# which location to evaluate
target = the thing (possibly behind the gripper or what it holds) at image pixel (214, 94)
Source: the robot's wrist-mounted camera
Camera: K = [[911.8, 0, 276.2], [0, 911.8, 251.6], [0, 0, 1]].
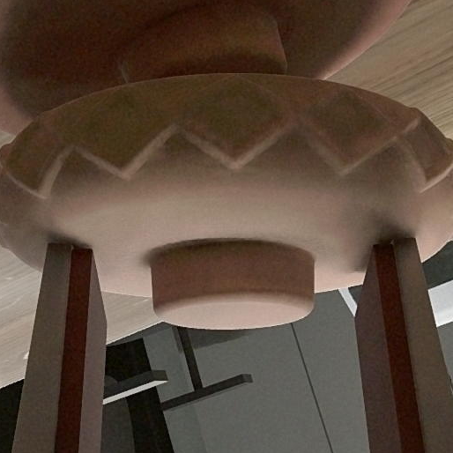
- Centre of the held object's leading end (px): [230, 161]
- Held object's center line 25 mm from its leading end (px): [234, 308]
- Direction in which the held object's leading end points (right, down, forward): [-0.04, -0.97, 0.26]
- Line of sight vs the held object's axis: 69.2°
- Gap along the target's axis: 9.2 mm
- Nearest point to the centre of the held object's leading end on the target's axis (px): [230, 145]
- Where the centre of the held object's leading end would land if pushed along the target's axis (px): [214, 112]
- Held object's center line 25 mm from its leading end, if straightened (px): [274, 301]

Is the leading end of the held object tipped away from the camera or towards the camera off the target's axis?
Away

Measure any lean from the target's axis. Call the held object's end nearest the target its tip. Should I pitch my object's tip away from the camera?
No.

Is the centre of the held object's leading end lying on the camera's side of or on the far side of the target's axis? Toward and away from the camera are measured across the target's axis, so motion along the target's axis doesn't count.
Far side

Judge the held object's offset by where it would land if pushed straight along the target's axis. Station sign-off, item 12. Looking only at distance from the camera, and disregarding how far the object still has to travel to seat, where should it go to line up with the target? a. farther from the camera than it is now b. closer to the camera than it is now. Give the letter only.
b

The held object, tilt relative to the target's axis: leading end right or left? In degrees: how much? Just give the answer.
Right, 15.0°

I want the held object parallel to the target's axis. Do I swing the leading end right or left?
Left
